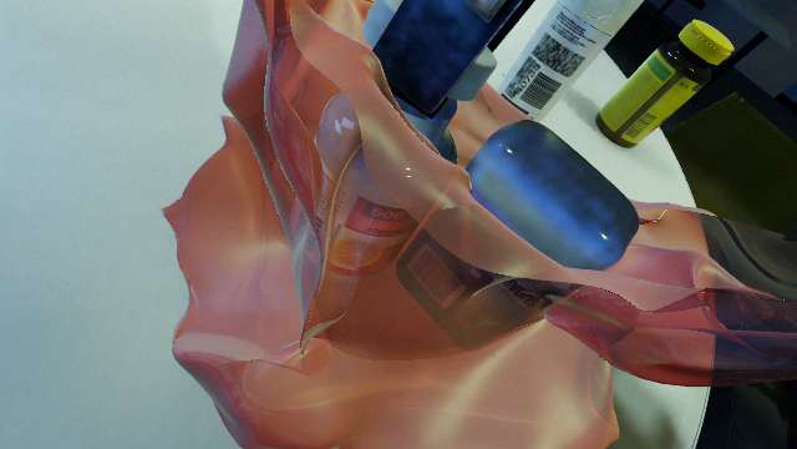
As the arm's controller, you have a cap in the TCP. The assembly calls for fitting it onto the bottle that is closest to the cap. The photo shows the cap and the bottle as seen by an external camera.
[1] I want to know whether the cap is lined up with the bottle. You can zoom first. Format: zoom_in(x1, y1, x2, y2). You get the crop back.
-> zoom_in(340, 0, 550, 210)
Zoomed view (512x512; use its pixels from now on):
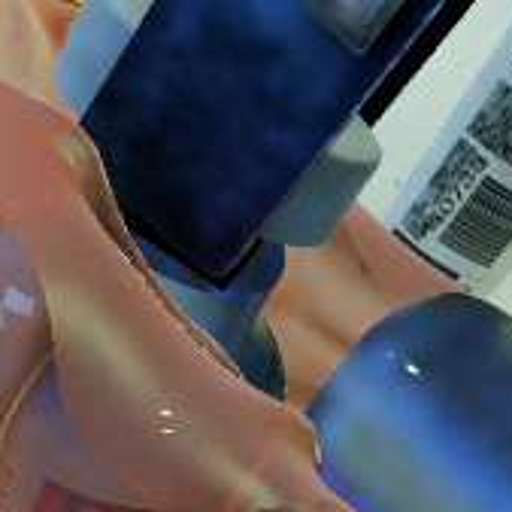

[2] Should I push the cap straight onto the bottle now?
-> No. Swing the cap's upper end 4 deg to the left and 11 deg toward the viewer, pivoting on its leading end. Move the cap 2.9 mm to the right and 10.0 mm away from the viewer. Then slide it straight on.
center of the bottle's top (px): (188, 218)
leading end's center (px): (198, 148)
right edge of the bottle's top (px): (285, 271)
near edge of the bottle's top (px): (160, 275)
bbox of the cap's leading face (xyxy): [53, 55, 331, 247]
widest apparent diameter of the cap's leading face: 324 px
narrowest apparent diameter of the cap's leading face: 93 px
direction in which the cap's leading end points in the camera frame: [-0.47, 0.67, 0.58]
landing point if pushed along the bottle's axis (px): (152, 243)
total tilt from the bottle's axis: 12 deg
